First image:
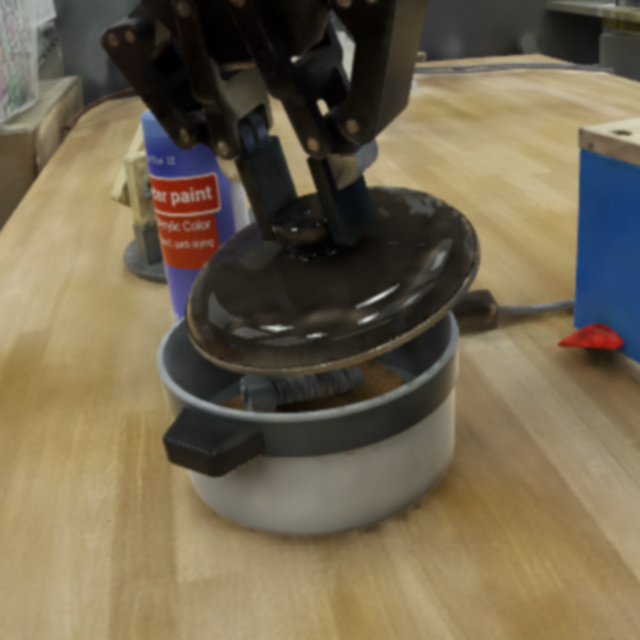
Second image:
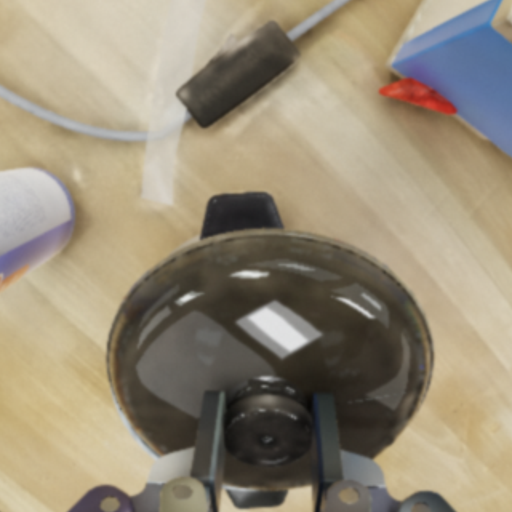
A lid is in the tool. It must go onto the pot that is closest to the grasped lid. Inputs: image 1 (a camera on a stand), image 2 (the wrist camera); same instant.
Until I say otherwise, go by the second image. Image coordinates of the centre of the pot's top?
(252, 383)
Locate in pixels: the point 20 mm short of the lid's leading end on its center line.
(269, 416)
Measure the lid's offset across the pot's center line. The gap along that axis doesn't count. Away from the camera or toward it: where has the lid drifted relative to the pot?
Toward it
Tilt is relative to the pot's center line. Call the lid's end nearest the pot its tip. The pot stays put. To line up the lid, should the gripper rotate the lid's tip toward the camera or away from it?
Rotate the tip 12° away from the camera.
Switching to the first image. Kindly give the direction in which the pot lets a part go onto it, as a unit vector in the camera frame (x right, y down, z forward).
[0.06, 0.92, 0.40]
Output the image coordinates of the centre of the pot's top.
(306, 332)
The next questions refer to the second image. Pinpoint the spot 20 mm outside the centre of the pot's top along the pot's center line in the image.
(254, 407)
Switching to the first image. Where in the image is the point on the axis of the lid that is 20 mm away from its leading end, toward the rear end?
(316, 236)
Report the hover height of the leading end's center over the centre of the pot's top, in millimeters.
20.5
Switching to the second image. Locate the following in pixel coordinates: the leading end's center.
(270, 379)
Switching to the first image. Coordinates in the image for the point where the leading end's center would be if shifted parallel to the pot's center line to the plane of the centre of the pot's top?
(335, 322)
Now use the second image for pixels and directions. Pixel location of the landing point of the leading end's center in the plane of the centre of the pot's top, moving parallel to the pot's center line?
(266, 356)
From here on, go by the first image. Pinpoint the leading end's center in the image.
(330, 277)
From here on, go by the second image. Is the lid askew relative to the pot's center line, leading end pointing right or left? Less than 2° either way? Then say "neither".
Right
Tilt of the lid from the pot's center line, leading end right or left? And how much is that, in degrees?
6° right
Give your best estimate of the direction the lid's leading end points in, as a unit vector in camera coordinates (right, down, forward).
[0.06, -0.41, 0.91]
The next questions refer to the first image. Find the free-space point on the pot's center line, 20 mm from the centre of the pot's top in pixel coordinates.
(301, 288)
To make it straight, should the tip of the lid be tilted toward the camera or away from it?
The tip should be tilted 7° toward the camera.
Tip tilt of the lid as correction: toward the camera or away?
As correction, the tip should be tilted 7° toward the camera.
